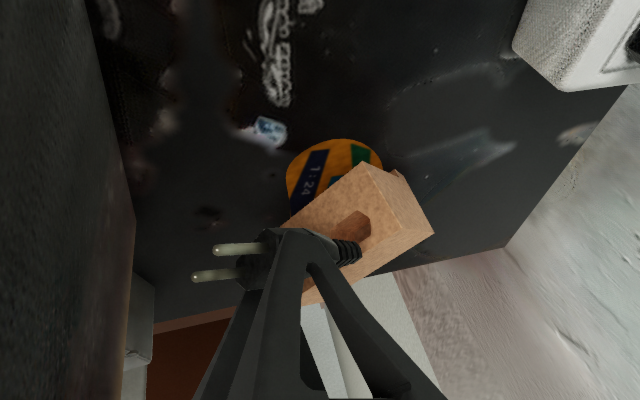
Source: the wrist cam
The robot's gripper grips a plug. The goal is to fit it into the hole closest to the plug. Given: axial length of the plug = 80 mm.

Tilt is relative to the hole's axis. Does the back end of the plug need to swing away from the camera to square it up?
No

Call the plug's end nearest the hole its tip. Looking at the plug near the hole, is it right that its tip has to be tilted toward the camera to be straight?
No

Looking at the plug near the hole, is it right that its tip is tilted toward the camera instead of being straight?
Yes

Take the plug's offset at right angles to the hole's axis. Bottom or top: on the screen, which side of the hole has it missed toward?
bottom

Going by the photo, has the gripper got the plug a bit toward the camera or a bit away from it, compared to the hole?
A bit toward the camera, 3.8 mm.

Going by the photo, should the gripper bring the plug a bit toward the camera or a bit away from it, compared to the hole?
A bit away from the camera, 3.8 mm.

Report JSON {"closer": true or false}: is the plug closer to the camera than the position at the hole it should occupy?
{"closer": true}

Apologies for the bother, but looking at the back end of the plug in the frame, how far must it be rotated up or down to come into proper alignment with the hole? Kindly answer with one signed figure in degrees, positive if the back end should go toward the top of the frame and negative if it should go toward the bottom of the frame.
+4°

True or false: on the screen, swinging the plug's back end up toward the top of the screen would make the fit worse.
False
